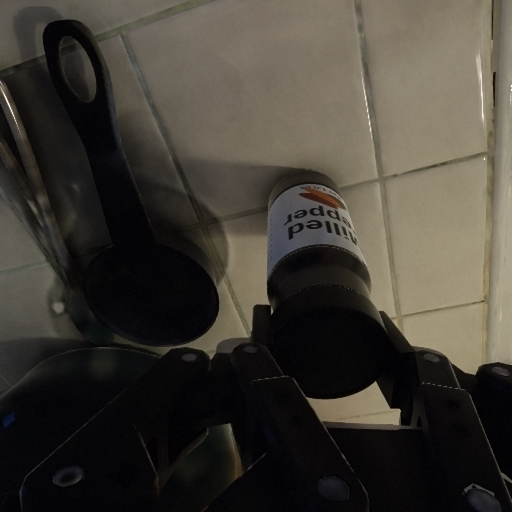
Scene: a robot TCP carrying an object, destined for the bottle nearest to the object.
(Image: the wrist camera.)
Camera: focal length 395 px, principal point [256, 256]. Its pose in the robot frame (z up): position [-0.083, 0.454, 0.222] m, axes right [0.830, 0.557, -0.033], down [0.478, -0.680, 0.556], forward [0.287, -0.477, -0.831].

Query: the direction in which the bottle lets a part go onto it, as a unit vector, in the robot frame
[0.00, 0.00, -1.00]

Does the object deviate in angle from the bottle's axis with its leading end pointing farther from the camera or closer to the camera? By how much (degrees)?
4.0 degrees farther

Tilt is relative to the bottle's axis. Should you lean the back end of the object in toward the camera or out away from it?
away

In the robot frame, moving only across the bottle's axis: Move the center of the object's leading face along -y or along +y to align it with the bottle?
+y

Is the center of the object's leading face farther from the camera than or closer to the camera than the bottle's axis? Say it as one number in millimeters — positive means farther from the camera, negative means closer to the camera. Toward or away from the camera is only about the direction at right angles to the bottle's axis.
3

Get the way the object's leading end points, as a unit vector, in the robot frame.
[0.03, -0.06, -1.00]

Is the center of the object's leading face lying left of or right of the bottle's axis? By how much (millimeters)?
1 mm left

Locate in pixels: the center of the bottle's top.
[324, 324]

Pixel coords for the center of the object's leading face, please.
[323, 332]

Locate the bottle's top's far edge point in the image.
[329, 359]

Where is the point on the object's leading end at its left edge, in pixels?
[267, 340]

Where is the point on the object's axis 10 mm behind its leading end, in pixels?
[327, 350]

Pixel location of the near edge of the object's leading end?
[316, 285]

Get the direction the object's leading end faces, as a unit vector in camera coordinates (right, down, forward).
[0.03, -0.49, 0.87]

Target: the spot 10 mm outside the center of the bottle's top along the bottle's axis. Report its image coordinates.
[327, 343]

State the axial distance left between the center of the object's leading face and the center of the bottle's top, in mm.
2

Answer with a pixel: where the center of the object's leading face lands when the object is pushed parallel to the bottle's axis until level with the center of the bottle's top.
[323, 329]

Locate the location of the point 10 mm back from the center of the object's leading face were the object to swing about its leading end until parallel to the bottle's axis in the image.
[326, 352]
